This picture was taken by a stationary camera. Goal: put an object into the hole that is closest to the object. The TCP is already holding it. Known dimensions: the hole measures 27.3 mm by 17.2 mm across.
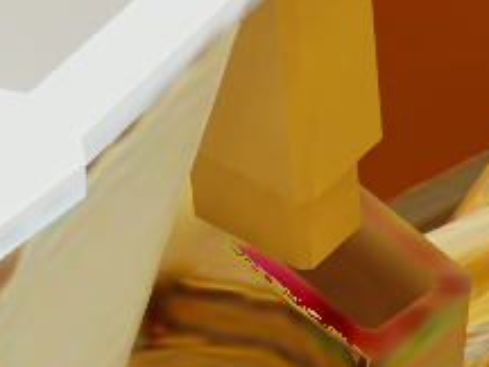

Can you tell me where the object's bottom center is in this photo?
(276, 215)

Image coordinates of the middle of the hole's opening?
(349, 261)

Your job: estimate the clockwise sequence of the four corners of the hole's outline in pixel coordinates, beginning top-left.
(255, 241), (330, 189), (444, 282), (369, 335)

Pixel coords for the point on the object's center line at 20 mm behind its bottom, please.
(268, 126)

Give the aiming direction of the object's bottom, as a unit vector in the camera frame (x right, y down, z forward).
[0.09, 0.71, 0.70]

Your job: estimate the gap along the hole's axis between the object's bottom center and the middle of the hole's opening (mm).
5

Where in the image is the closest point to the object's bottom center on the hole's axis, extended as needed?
(351, 242)

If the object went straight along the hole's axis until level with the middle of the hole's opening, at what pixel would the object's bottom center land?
(275, 234)

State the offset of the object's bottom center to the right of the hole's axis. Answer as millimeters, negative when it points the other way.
-13

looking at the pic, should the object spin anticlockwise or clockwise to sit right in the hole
clockwise

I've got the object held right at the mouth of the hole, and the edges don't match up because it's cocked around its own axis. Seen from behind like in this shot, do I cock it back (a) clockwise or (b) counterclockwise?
a

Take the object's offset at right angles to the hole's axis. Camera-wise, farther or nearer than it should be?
Farther

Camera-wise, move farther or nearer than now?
Nearer

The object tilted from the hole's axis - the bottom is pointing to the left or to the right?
Right

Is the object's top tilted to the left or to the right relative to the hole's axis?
Left

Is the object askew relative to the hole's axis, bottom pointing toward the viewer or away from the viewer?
Toward

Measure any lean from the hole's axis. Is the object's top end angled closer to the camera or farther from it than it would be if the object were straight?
It's angled farther from the camera.
